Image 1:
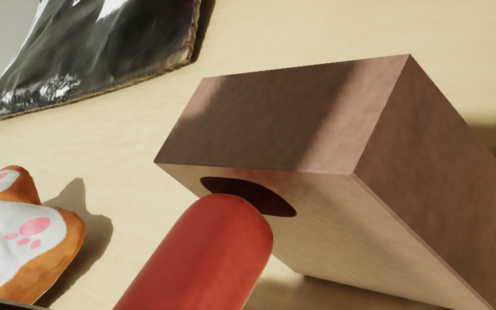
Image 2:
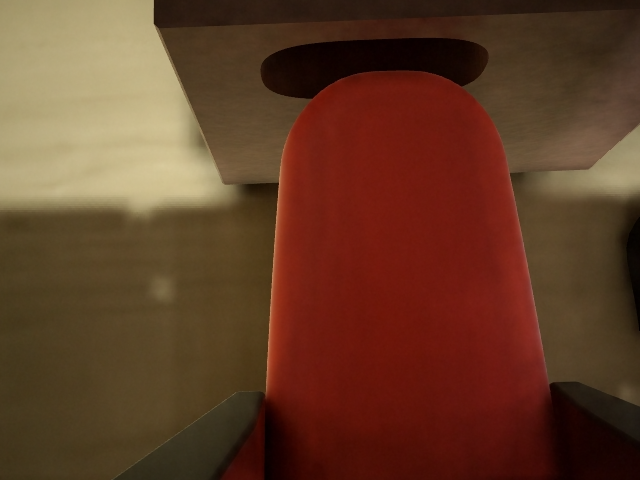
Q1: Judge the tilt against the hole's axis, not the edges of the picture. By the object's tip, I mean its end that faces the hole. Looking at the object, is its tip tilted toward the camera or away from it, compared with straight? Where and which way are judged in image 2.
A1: away

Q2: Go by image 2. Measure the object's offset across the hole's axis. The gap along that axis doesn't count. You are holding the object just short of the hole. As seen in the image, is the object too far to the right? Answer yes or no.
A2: Yes

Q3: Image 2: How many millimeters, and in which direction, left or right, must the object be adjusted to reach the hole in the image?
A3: 2.0 mm, left
